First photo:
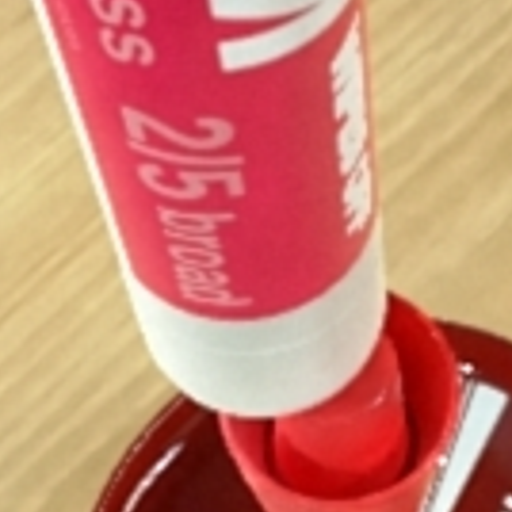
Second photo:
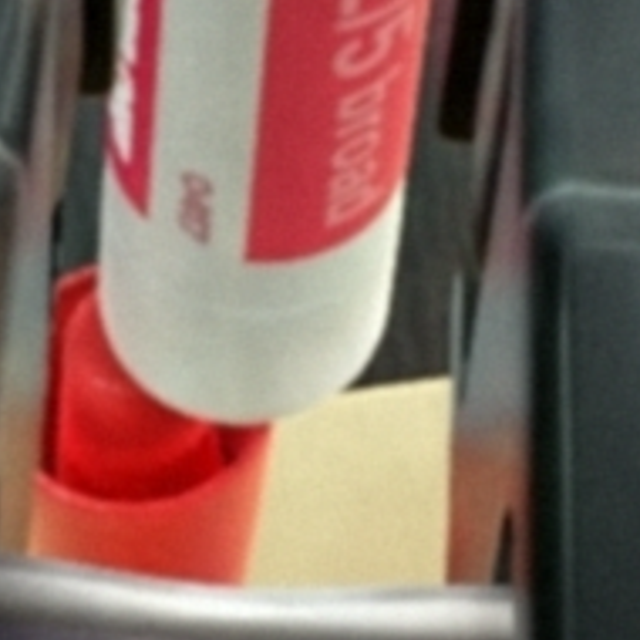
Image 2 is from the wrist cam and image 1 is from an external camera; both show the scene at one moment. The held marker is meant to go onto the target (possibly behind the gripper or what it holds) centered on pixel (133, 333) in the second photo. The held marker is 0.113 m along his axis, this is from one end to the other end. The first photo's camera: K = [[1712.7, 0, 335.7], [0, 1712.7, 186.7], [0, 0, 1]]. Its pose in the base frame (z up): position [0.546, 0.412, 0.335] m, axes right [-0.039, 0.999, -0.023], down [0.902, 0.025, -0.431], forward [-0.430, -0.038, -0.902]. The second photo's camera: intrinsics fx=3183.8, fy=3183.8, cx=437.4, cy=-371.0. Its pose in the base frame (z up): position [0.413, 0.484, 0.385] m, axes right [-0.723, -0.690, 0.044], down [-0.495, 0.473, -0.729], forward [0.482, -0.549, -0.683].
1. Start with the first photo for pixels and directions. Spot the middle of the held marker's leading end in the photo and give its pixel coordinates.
(264, 307)
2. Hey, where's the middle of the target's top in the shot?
(338, 366)
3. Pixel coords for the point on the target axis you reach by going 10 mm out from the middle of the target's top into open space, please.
(335, 318)
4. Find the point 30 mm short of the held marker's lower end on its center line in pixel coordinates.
(223, 98)
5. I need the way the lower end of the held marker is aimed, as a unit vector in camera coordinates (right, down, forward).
[0.04, 0.48, 0.88]
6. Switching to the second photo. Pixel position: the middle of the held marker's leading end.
(242, 303)
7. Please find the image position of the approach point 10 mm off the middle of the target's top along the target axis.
(130, 239)
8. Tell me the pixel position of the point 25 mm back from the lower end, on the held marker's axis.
(265, 59)
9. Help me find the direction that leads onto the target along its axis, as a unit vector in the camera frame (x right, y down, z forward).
[-0.04, 0.73, 0.68]
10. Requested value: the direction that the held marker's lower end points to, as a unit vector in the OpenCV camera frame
[-0.10, 0.71, 0.69]
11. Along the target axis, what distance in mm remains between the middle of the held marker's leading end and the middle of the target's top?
1.6 mm
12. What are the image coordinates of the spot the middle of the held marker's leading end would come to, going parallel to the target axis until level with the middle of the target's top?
(242, 318)
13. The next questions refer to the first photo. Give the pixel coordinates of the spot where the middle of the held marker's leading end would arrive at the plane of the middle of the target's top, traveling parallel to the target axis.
(265, 314)
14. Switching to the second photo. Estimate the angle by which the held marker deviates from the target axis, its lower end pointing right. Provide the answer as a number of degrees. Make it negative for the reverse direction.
-2.9
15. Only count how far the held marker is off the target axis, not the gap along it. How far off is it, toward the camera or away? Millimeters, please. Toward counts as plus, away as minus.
-0.9 mm
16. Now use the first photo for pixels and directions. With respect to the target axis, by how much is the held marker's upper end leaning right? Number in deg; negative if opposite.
-0.9
